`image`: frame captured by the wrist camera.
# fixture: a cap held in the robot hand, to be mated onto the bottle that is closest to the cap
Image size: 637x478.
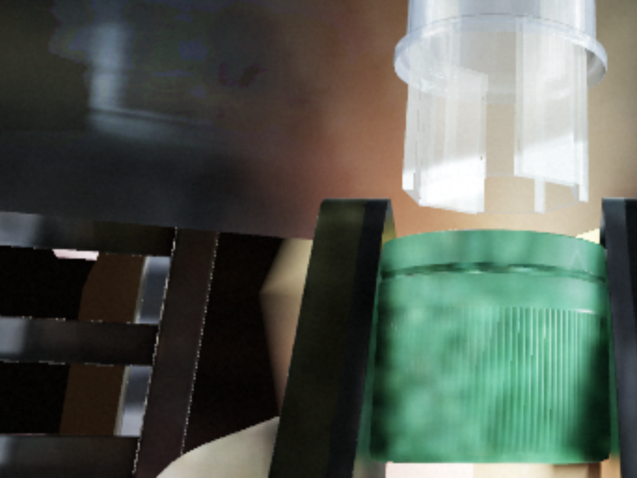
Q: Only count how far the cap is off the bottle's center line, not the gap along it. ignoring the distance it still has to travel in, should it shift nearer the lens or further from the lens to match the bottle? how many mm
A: nearer the lens, 2.7 mm
